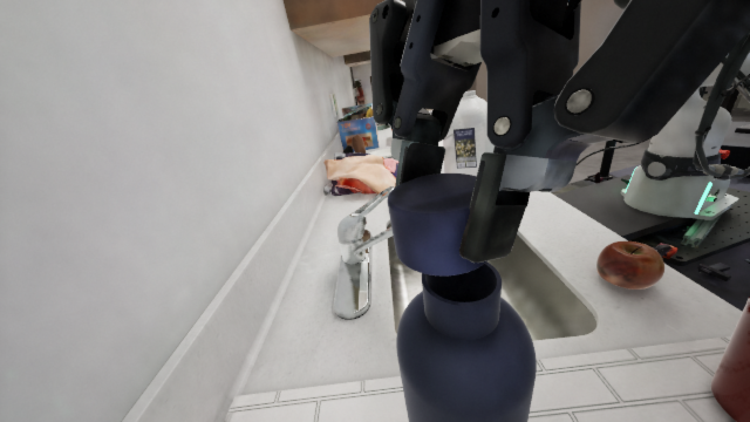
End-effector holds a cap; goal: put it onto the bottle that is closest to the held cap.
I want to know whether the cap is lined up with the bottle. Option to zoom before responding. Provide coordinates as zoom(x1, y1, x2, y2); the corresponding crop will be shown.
zoom(370, 160, 540, 330)
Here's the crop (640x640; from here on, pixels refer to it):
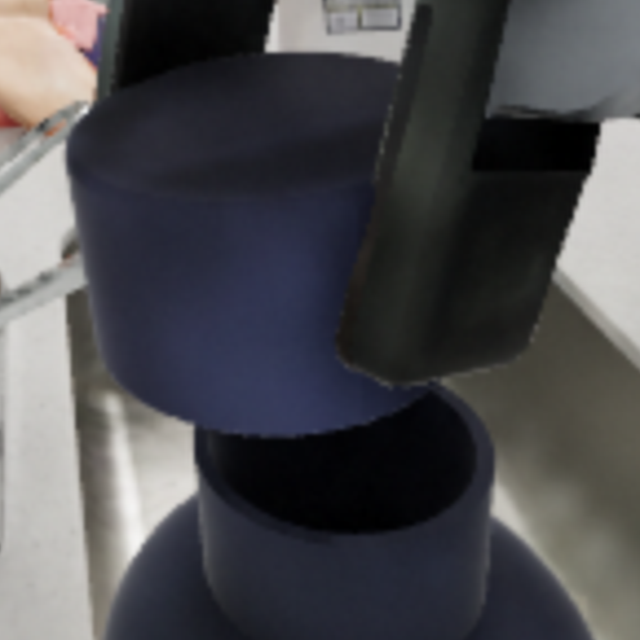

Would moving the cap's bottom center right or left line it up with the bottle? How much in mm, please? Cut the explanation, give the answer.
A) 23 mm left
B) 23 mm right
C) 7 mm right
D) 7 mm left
C

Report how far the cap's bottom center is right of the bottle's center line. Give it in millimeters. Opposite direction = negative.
-7

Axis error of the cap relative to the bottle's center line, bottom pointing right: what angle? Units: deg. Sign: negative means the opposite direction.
1
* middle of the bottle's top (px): (337, 438)
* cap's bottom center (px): (272, 323)
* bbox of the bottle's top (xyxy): [192, 354, 495, 547]
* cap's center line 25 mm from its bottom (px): (256, 134)
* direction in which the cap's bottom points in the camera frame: [0.18, 0.89, 0.43]
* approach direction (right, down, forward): [0.15, 0.89, 0.43]
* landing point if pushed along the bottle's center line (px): (278, 444)
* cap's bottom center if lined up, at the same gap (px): (335, 315)
